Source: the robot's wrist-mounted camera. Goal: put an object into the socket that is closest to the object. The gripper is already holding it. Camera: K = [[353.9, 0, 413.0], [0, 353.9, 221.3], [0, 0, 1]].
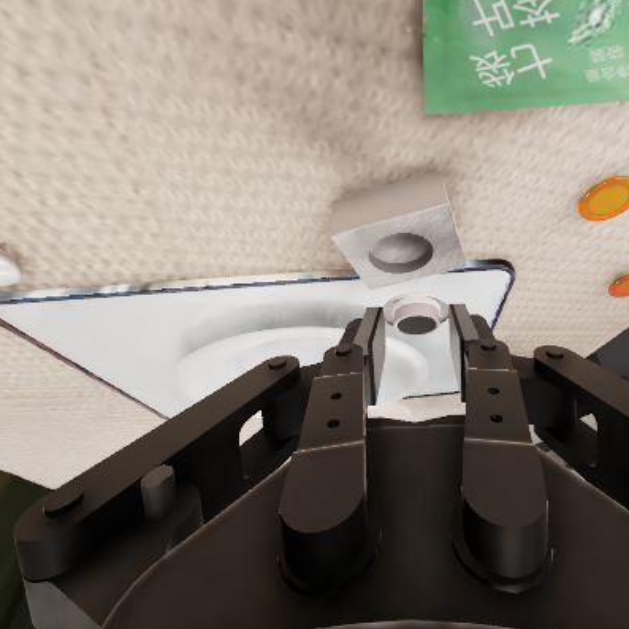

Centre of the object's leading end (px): x=415, y=302
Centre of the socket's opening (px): x=401, y=254
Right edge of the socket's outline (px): x=433, y=251
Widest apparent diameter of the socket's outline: 65 px
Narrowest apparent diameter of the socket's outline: 40 px
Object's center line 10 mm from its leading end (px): x=416, y=324
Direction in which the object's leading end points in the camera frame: [-0.04, -0.73, 0.68]
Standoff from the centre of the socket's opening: 22.6 mm
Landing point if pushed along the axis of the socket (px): x=410, y=260
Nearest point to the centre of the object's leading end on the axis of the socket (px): x=405, y=297

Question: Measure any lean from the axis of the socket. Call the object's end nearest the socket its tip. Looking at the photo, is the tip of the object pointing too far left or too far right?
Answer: It's pointing too far right.

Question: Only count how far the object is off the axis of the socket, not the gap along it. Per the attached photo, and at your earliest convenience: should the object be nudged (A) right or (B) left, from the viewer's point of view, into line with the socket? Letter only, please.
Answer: B

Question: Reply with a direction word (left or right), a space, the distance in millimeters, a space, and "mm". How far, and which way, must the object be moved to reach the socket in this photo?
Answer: left 4.2 mm

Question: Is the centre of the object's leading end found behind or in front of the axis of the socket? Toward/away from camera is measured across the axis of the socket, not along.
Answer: Behind

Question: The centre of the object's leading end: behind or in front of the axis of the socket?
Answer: Behind
